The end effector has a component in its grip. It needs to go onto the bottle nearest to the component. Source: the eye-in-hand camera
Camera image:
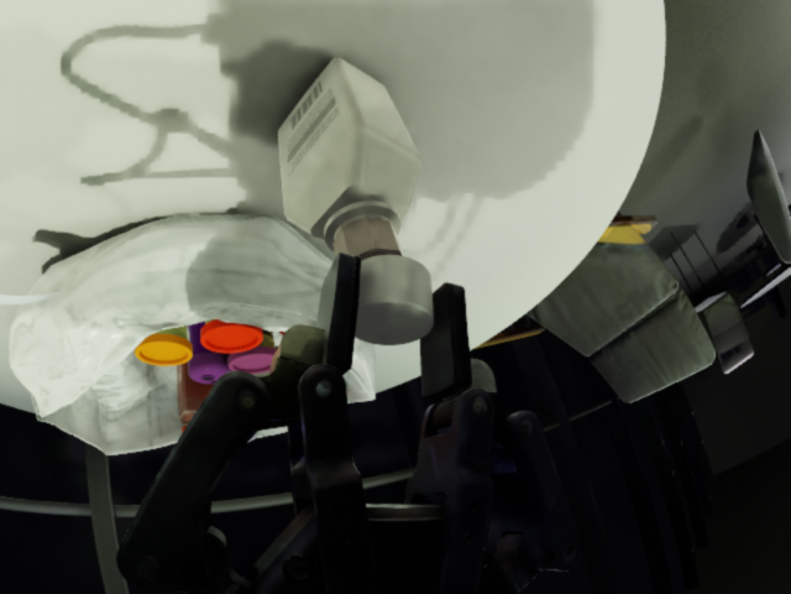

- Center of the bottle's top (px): (373, 269)
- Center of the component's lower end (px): (389, 282)
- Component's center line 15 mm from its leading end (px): (389, 318)
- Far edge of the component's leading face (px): (393, 305)
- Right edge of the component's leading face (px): (431, 278)
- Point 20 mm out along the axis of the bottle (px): (387, 318)
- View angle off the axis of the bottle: 58 degrees
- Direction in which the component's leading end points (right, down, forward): [-0.01, -0.83, 0.56]
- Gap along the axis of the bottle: 6.3 mm
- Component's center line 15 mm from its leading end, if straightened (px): (400, 319)
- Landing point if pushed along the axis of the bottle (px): (384, 267)

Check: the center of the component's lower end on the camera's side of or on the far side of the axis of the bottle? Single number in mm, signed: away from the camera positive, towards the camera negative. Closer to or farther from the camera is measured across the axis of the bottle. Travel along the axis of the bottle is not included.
1.1

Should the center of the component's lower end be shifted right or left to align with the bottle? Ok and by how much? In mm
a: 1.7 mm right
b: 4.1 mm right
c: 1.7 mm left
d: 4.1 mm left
d

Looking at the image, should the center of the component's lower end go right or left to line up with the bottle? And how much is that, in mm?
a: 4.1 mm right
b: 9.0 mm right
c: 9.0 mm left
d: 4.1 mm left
d

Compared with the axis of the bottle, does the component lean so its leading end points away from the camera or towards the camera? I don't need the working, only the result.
Away

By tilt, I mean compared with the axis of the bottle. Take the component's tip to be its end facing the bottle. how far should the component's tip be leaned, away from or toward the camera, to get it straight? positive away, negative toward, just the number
-8°

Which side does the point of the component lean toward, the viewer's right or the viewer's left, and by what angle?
The viewer's right, 14°

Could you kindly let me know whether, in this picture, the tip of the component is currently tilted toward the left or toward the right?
The tip is tilted toward the right.
